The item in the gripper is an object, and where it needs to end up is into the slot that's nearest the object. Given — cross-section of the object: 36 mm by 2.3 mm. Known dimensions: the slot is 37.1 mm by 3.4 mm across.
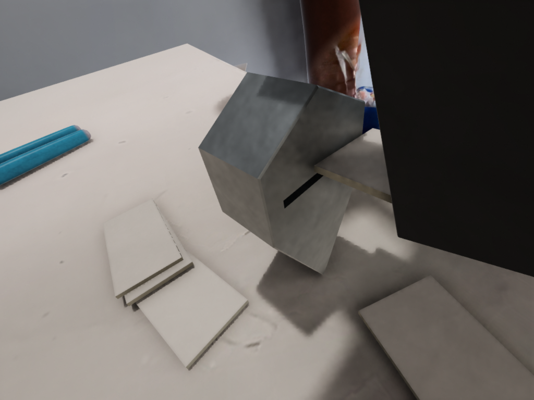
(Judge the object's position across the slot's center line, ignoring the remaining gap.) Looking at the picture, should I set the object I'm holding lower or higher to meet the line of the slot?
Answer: lower
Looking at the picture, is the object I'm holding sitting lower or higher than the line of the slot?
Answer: higher
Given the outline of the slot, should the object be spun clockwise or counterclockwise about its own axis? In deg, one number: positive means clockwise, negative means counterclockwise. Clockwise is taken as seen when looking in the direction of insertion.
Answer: -7.2
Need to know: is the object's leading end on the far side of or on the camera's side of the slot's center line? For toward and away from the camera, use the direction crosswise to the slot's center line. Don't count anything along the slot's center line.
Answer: Far side
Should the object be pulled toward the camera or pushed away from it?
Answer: pulled
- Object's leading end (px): (346, 147)
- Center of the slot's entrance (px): (320, 173)
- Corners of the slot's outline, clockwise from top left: (283, 200), (352, 143), (351, 151), (284, 208)
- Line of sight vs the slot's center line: 61.0°
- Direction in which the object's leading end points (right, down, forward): [-0.70, -0.39, 0.60]
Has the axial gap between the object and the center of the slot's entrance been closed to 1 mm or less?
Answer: Yes
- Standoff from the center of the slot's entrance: 0.8 mm
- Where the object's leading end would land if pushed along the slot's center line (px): (344, 147)
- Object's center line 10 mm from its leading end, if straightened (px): (372, 156)
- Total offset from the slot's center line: 13.7 mm
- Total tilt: 0.7°
